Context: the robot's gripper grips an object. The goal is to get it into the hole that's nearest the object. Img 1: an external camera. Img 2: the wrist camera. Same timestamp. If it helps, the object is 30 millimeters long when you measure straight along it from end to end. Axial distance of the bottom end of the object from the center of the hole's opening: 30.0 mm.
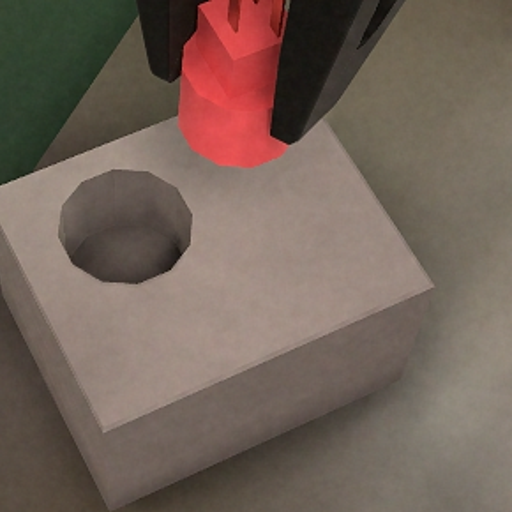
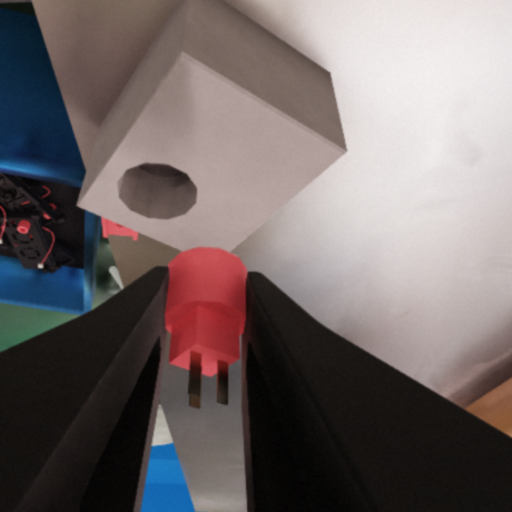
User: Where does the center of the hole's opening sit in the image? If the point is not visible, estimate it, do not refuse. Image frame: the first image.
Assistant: [125, 225]

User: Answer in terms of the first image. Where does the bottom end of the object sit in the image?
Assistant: [238, 120]

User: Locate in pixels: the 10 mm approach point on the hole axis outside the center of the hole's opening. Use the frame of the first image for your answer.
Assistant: [124, 191]

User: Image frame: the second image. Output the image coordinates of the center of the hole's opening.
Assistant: [157, 192]

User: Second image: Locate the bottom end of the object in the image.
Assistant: [207, 269]

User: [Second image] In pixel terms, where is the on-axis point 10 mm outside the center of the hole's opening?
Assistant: [153, 220]

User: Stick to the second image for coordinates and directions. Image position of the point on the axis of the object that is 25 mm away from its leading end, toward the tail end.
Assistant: [203, 378]

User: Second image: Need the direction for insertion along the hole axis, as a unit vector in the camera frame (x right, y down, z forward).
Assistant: [0.05, -0.75, 0.66]

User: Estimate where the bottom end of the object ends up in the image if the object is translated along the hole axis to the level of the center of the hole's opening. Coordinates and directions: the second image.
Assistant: [212, 174]

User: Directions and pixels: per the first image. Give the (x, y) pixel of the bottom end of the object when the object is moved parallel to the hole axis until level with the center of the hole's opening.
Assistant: [227, 231]

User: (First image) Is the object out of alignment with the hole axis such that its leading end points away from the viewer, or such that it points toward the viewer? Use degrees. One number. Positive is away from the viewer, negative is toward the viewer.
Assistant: -0.1

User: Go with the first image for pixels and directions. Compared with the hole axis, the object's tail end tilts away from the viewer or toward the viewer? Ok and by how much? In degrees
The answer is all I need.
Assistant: Away, 0.1 degrees

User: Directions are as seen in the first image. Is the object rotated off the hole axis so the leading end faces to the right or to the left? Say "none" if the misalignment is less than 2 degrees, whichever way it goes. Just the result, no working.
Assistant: none
